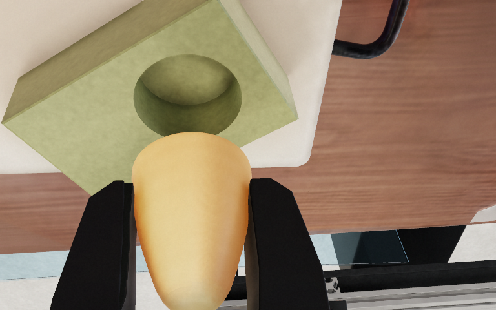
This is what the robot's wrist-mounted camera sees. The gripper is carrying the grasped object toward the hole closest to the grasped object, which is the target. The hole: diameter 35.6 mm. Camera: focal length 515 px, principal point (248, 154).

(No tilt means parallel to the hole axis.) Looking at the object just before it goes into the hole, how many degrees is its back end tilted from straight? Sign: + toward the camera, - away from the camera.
-3°

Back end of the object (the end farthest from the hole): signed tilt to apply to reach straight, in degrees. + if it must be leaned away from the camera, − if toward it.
-3°

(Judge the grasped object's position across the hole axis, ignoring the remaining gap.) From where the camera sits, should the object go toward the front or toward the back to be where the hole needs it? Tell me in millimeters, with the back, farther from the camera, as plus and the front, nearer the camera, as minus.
-4 mm

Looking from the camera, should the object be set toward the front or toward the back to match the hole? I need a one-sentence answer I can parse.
It should be set toward the front.

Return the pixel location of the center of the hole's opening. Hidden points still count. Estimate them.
(188, 100)

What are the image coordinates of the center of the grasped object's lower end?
(192, 172)

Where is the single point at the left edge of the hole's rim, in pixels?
(133, 101)

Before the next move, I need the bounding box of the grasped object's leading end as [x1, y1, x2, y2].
[132, 130, 250, 208]

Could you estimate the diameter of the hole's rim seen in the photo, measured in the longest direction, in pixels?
108 px

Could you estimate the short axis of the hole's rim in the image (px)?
87 px

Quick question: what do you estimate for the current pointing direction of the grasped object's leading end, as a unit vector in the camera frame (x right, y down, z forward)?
[-0.09, -0.73, 0.68]

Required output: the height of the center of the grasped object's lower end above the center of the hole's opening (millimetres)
29 mm

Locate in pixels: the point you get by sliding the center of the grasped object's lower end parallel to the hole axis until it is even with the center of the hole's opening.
(190, 110)
